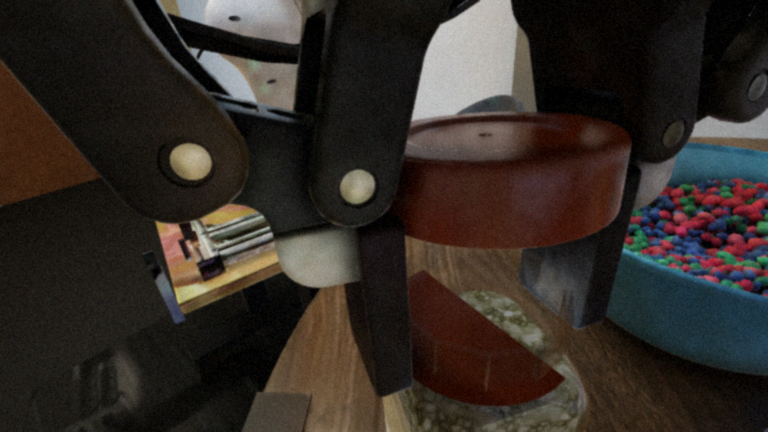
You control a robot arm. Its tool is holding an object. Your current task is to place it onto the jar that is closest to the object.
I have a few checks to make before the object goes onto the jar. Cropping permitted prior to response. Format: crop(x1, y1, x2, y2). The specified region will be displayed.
crop(310, 60, 680, 430)
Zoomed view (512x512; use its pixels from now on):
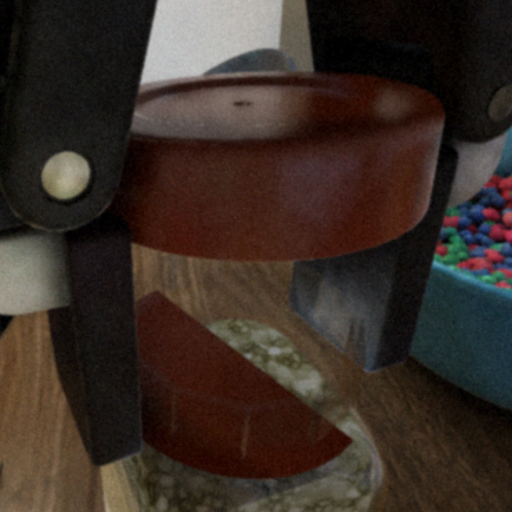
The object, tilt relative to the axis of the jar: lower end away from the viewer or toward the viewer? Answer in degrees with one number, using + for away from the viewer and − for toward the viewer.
-6
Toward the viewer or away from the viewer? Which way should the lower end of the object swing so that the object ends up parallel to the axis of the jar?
Away
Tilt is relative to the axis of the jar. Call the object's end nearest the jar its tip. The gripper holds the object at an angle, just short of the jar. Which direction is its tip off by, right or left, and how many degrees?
Right, 3 degrees
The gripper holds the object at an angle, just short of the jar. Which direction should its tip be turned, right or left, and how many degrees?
Left, 3 degrees
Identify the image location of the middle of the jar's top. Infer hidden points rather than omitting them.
(232, 311)
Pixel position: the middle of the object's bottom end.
(240, 185)
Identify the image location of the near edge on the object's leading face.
(231, 263)
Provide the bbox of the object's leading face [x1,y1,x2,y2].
[80, 142, 428, 263]
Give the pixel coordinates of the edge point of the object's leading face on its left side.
(86, 182)
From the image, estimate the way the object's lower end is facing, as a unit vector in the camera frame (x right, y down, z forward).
[0.08, 0.92, 0.39]
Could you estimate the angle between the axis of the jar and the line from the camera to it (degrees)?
51
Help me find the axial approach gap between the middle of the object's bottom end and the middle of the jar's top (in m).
0.0224
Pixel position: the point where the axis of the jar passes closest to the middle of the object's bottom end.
(244, 185)
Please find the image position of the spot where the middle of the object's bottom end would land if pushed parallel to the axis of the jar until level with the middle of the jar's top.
(229, 311)
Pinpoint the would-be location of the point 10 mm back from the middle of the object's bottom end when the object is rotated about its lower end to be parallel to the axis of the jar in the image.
(246, 115)
